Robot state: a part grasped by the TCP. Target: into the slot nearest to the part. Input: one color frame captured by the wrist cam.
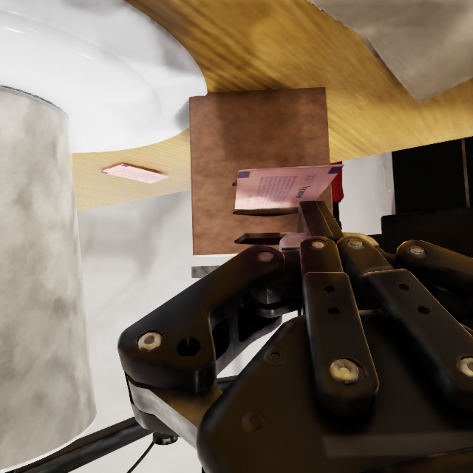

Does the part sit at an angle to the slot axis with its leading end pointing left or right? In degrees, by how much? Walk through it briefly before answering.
Leading end at x=272, y=207
50 mm back along its center line: x=287, y=177
If it were straight, that would be at x=283, y=185
The difference has a component of 4.1 px right
At about 3.02 px/mm, that's 4.1 / 3.02 = 1.4 mm
Its tail end leans asin(1.4 / 50) = 2° that way, so its leading end points left
=> left, 2°

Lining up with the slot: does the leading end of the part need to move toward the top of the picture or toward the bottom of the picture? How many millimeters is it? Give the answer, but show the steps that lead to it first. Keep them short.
Leading end at x=272, y=207, slot at x=272, y=210
Gap along the axis ≈ 7.1 mm
Pushed straight in, it lands at x=271, y=210
Its miss has a component of 0.0 px toward the bottom of the picture
Scale that way ≈ 2.06 px/mm
Offset = 0.0 / 2.06 = 0.0 mm
=> 0.0 mm

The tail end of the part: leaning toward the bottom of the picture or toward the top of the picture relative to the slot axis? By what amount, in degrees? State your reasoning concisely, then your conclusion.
Leading end at x=272, y=207
50 mm back along its center line: x=287, y=177
If it were straight, that would be at x=283, y=185
The difference has a component of 7.9 px toward the top of the picture
At about 2.97 px/mm, that's 7.9 / 2.97 = 2.7 mm
Its tail end leans asin(2.7 / 50) = 3° that way, so its leading end points toward the bottom of the picture
=> up, 3°

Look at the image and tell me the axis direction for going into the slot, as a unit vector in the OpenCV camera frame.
[0.03, 0.07, 1.00]

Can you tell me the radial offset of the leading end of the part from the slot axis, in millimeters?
0.4 mm
